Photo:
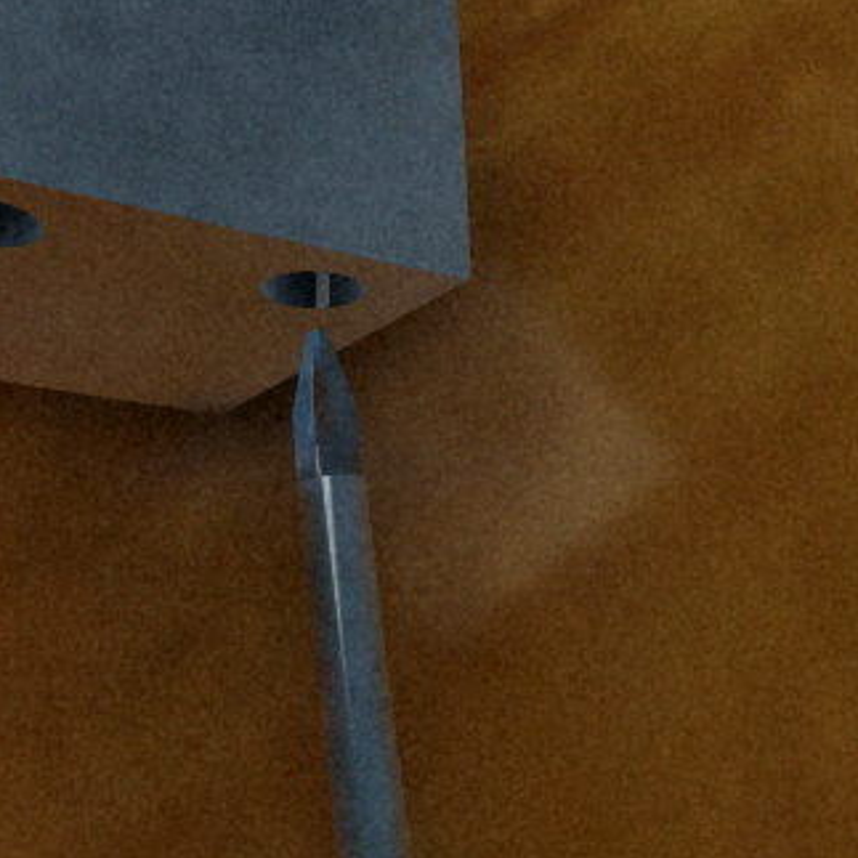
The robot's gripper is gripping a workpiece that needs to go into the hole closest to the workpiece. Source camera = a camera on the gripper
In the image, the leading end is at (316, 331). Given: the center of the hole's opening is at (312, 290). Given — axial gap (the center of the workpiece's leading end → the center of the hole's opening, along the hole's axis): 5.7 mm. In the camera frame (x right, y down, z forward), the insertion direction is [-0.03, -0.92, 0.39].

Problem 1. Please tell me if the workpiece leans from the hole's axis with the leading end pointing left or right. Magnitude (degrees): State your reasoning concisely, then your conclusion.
Leading end at (316, 331)
30 mm back along its center line: (354, 690)
If it were straight, that would be at (317, 691)
The difference has a component of 36.6 px right
At about 12.8 px/mm, that's 36.6 / 12.8 = 2.9 mm
Its tail end leans asin(2.9 / 30) = 6° that way, so its leading end points left
So: left, 6°

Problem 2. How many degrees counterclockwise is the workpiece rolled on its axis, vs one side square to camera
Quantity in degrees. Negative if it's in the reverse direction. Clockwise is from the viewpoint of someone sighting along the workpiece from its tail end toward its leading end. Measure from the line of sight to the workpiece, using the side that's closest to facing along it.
-29

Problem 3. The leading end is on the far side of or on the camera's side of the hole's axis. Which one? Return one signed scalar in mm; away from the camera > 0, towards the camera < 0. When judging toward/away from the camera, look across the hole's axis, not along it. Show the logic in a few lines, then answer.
Leading end at (316, 331), hole at (312, 290)
Gap along the axis ≈ 5.7 mm
Pushed straight in, it lands at (316, 269)
Its miss has a component of 21.6 px towards the camera
Scale that way ≈ 4.09 px/mm
Offset = 21.6 / 4.09 = 5.3 mm
So: -5.3

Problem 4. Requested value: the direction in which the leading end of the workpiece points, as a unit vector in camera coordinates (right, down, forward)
[-0.12, -0.92, 0.38]

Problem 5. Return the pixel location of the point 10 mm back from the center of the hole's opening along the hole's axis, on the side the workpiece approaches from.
(311, 396)
